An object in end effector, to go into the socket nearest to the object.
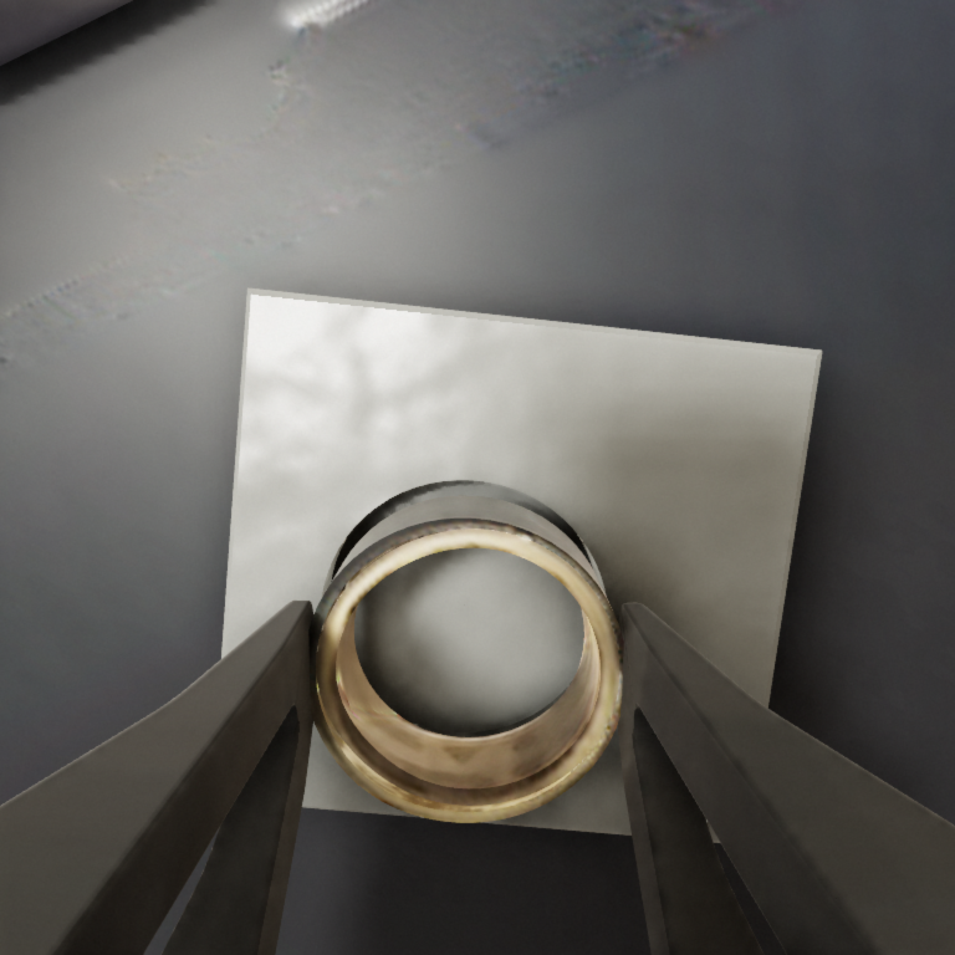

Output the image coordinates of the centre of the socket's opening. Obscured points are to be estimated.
(464, 621)
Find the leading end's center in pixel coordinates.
(467, 633)
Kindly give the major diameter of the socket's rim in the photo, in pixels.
289 px
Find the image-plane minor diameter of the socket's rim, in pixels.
276 px
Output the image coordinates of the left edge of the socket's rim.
(319, 627)
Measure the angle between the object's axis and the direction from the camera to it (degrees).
20°
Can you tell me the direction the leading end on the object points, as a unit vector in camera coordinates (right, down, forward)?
[-0.01, -0.16, 0.99]
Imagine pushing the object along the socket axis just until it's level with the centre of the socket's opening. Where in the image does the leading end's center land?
(467, 626)
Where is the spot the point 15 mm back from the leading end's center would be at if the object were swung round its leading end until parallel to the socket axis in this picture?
(468, 666)
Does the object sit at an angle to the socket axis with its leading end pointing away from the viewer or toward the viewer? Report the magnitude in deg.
toward, 3°
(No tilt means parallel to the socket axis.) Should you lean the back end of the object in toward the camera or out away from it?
toward
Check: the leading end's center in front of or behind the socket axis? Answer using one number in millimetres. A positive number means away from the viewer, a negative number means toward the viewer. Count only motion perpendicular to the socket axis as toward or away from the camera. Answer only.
1
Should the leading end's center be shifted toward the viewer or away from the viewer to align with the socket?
toward
